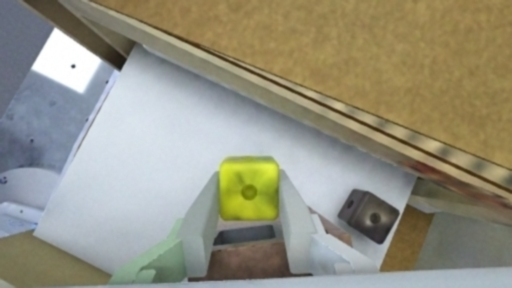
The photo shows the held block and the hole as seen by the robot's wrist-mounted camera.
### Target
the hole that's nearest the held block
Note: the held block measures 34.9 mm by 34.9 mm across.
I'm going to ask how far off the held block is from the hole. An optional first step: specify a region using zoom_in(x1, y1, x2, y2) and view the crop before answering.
zoom_in(160, 120, 300, 260)
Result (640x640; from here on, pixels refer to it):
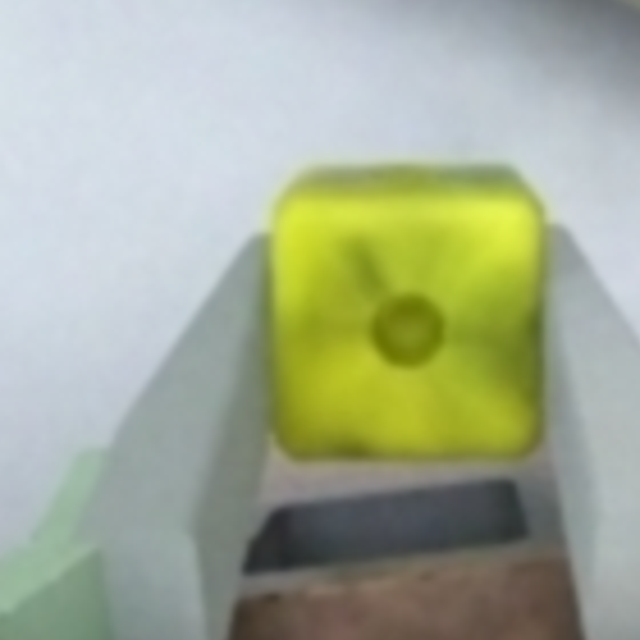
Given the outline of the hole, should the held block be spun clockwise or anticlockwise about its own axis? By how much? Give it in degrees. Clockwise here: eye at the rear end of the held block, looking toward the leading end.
clockwise, 2°
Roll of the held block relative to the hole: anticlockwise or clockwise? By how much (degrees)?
anticlockwise, 2°
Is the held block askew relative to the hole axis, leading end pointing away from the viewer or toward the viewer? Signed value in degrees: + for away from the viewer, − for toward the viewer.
11
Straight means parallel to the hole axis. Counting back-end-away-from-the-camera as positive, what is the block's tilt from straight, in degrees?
-11 degrees
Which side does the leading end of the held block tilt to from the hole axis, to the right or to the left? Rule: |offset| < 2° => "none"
left
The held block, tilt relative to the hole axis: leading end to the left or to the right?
left
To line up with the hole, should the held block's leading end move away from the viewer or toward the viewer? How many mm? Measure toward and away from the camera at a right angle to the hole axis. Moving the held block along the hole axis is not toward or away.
Hard to tell from this view: probably between 11.0 mm toward and 0.0 mm. A closer look or another angle would help.
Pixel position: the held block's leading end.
(407, 420)
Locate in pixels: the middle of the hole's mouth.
(388, 521)
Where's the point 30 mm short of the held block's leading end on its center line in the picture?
(408, 210)
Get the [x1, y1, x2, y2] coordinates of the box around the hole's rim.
[230, 477, 531, 577]
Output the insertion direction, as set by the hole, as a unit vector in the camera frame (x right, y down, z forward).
[0.12, 0.99, -0.11]
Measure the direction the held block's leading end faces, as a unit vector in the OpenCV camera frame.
[-0.01, 1.00, 0.08]
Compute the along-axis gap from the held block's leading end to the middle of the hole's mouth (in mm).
12.5 mm
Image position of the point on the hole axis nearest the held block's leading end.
(377, 428)
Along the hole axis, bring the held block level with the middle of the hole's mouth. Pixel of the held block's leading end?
(418, 510)
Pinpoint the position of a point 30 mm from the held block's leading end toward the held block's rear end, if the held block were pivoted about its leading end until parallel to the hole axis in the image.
(383, 209)
